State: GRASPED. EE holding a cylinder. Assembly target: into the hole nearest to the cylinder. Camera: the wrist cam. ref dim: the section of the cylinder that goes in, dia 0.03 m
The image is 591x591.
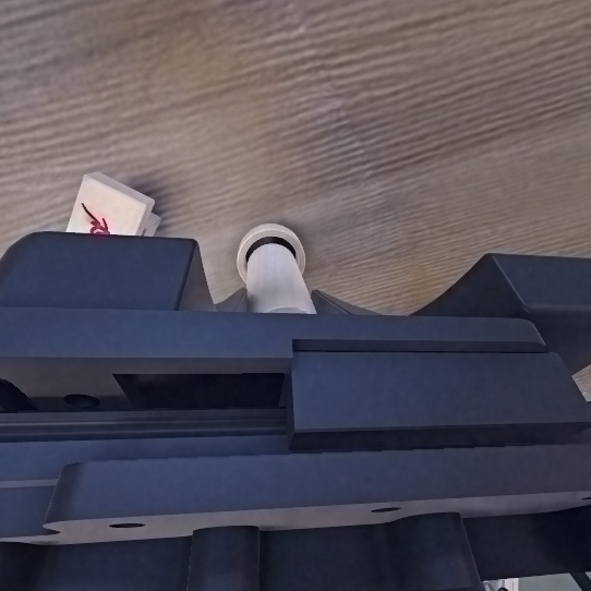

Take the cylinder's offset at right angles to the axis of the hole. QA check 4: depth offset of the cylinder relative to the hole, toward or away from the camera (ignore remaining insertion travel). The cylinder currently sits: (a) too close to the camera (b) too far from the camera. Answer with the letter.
b
